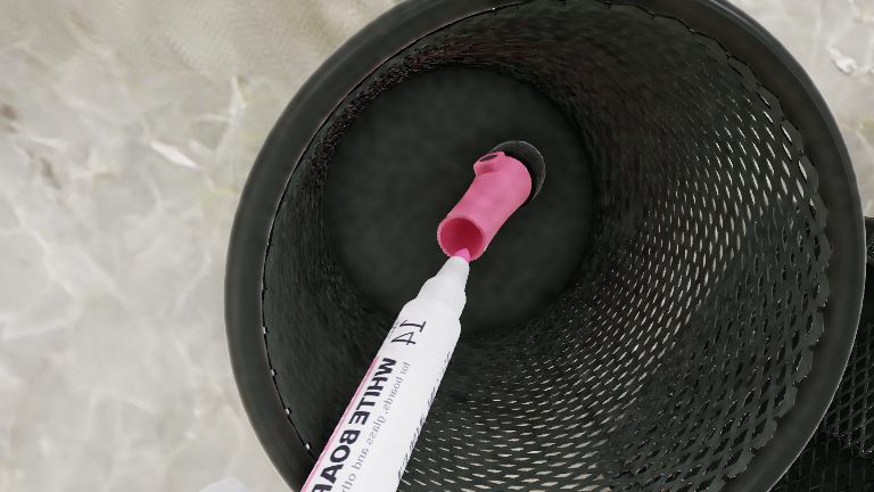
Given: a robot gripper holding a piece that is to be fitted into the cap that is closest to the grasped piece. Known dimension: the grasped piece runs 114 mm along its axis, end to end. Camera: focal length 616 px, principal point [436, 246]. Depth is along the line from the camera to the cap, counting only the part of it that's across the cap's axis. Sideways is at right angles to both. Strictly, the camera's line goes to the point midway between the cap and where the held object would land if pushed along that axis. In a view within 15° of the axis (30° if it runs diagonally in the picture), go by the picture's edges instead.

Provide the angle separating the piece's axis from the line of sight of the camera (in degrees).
35
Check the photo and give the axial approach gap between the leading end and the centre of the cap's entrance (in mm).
2.9
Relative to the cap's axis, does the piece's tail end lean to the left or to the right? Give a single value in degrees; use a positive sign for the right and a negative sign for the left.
+6
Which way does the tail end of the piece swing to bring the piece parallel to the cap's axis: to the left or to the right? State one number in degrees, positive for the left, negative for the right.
+6
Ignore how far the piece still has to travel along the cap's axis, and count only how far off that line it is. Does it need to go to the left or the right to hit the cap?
left
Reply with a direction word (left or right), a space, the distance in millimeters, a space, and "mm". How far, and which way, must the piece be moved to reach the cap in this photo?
left 2.1 mm
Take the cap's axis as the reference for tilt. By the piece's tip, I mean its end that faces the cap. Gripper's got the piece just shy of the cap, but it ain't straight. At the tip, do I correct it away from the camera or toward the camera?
Away
